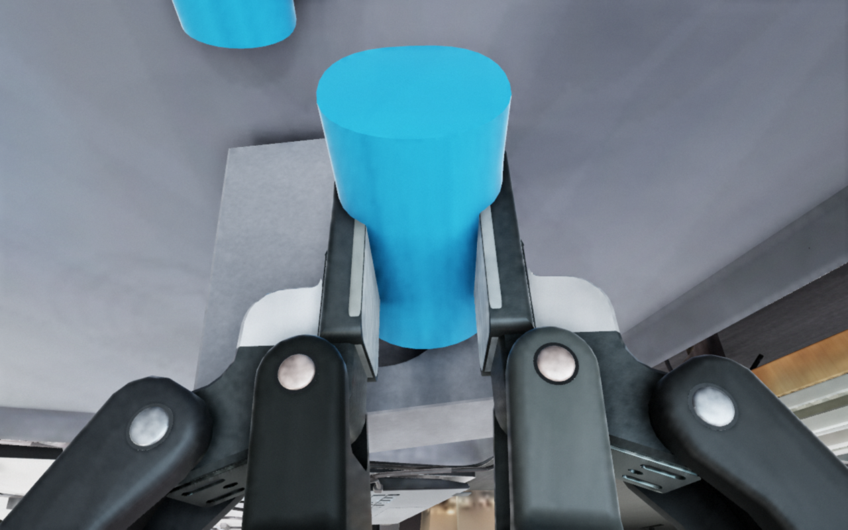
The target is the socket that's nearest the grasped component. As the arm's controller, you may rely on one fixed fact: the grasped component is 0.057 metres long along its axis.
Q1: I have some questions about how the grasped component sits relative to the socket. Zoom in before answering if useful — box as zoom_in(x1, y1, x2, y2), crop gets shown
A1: zoom_in(230, 20, 740, 530)
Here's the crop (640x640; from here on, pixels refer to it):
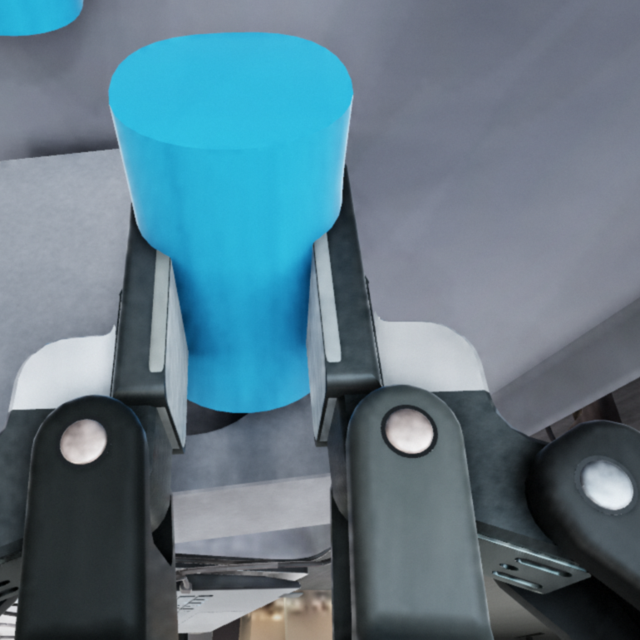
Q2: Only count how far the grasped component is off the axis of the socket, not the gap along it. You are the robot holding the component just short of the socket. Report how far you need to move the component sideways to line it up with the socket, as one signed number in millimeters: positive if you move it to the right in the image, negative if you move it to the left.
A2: -11.7 mm
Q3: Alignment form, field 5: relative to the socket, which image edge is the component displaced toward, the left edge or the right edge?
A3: Right edge
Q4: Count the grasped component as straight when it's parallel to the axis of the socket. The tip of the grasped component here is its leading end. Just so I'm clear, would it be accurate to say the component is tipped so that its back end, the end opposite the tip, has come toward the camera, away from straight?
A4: No
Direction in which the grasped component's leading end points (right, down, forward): [0.01, 0.61, 0.79]
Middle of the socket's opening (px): (189, 378)
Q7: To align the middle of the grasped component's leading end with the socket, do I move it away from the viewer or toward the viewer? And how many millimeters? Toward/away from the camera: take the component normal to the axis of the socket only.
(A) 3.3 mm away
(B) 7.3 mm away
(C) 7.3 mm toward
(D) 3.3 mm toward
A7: A
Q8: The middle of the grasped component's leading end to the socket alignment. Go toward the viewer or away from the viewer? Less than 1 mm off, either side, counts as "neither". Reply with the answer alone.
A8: Away
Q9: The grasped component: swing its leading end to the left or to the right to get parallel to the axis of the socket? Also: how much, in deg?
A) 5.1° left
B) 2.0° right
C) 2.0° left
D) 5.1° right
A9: B
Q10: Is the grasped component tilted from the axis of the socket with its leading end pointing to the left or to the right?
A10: Left
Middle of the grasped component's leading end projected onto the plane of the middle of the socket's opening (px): (248, 383)
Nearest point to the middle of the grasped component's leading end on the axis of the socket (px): (183, 350)
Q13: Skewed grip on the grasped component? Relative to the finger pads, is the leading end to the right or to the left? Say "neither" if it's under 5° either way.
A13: neither
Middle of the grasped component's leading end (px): (246, 355)
